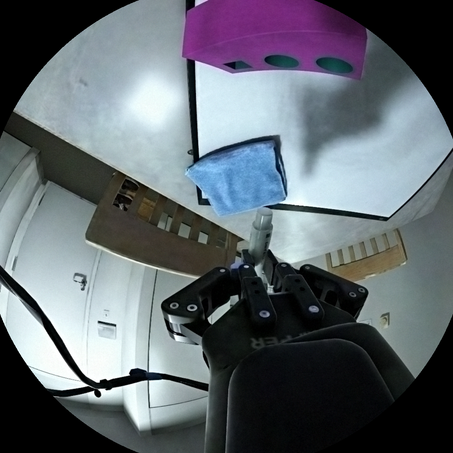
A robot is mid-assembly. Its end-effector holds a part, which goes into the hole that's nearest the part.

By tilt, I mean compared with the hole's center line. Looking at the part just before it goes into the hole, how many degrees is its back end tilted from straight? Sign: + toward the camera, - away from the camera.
-3°
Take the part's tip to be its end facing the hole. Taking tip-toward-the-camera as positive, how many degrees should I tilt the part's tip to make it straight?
-3 degrees
